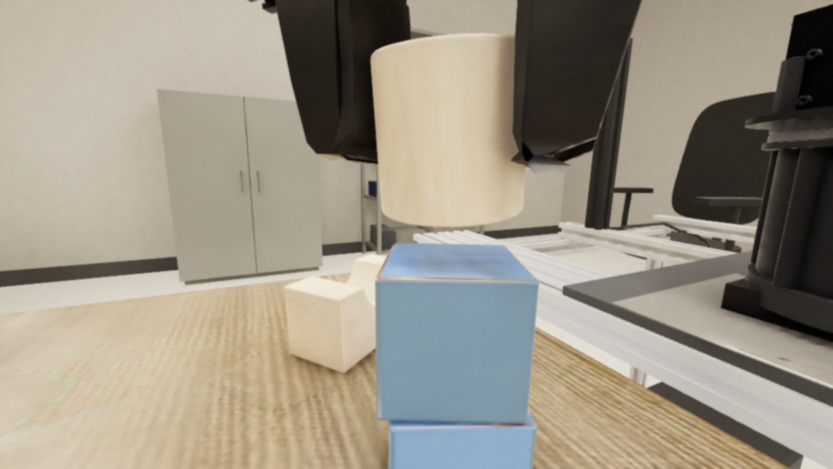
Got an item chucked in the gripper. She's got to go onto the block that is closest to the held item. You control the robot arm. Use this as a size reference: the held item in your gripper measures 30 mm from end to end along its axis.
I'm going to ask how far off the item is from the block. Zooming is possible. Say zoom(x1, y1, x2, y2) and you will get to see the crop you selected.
zoom(370, 20, 750, 400)
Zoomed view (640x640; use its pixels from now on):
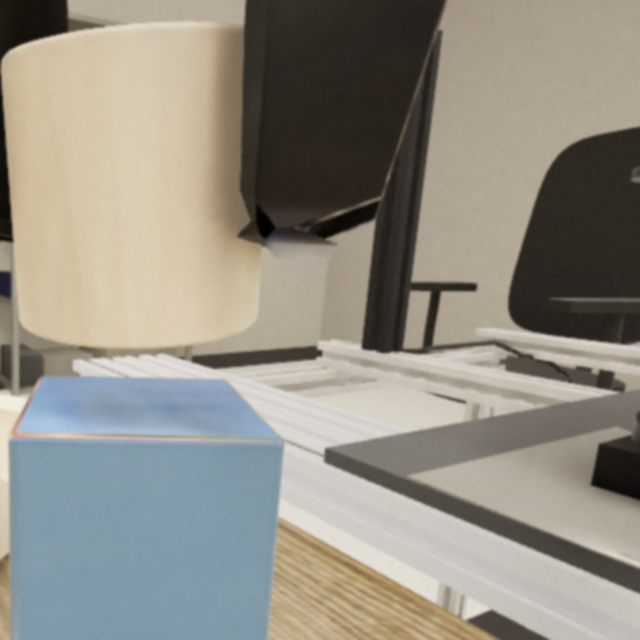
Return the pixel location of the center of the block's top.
[137, 400]
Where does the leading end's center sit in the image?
[136, 315]
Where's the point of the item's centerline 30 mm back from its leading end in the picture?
[133, 49]
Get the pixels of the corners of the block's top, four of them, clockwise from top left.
[34, 373], [228, 378], [291, 440], [6, 433]
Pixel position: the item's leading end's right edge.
[255, 313]
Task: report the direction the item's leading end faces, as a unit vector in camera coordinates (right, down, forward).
[0.04, 0.95, 0.32]
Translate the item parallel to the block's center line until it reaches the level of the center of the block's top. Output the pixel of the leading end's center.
[133, 401]
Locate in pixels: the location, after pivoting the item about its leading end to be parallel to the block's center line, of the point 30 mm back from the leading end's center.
[145, 57]
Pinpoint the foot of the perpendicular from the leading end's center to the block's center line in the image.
[140, 315]
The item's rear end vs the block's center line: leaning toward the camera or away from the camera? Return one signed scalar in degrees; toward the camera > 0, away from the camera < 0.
8
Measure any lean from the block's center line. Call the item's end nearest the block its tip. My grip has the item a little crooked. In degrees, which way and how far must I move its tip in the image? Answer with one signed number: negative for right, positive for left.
3°
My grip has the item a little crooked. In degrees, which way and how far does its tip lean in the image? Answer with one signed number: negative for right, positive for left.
-3°
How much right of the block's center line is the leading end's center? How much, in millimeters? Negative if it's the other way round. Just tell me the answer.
-0.6
